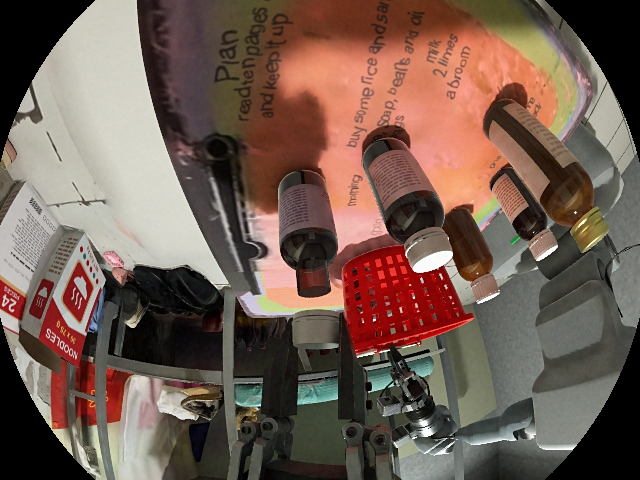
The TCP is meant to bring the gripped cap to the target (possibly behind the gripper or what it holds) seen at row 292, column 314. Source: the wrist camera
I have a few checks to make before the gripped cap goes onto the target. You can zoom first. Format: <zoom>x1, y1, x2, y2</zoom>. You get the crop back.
<zoom>240, 240, 350, 350</zoom>
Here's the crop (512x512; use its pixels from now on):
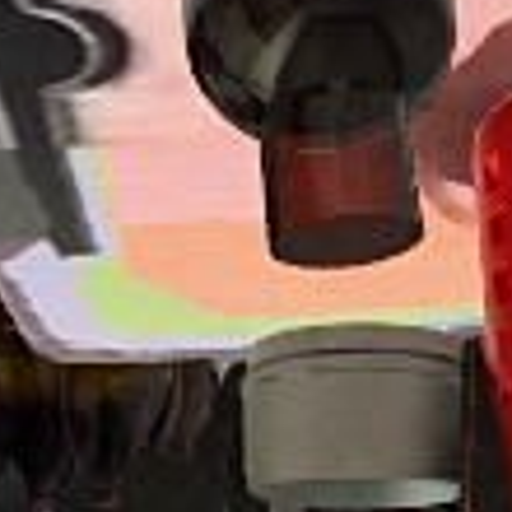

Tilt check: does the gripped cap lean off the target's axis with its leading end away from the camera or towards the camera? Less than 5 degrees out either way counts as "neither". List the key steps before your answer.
If it were straight, the gripped cap would be seen about 76° from end-on
It's seen about 74° from end-on
Its back end leans 76 - 74 = 2° towards the camera, so its leading end points away from the camera
Answer: neither

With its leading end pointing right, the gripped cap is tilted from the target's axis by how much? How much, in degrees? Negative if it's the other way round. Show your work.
Leading end at [360, 352]
10 mm back along its center line: [361, 427]
If it were straight, that would be at [370, 427]
The difference has a component of 9.1 px left
At about 7.97 px/mm, that's 9.1 / 7.97 = 1.1 mm
Its back end leans asin(1.1 / 10) = 6° that way, so its leading end points right
Answer: 6

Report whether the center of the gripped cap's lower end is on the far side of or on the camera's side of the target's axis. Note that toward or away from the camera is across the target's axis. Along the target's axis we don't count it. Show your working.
Leading end at [360, 352], target at [346, 243]
Gap along the axis ≈ 16.7 mm
Pushed straight on, it lands at [345, 233]
Its miss has a component of 9.8 px towards the camera
Scale that way ≈ 2.49 px/mm
Offset = 9.8 / 2.49 = 3.9 mm
Answer: camera's side
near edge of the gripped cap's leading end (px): [357, 319]
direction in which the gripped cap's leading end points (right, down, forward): [-0.01, -0.82, 0.57]
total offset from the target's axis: 3.9 mm
